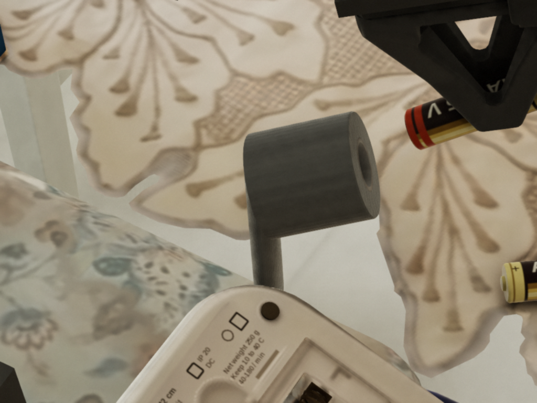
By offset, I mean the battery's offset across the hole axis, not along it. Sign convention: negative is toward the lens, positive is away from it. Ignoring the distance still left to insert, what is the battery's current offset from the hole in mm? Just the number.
-7
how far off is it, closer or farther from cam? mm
closer, 7 mm
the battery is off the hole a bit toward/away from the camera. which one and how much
toward, 7 mm
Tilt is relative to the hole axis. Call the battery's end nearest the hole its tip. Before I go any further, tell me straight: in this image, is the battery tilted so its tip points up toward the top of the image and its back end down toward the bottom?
No
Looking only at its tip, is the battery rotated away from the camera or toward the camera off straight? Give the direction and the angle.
Away from the camera, 7°
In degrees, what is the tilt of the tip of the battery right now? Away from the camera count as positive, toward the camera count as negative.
+7°
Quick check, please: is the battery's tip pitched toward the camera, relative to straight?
No
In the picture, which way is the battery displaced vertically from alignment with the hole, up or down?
Up
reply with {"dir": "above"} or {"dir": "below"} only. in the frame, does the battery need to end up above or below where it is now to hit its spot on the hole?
{"dir": "below"}
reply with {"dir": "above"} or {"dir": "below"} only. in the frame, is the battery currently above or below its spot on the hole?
{"dir": "above"}
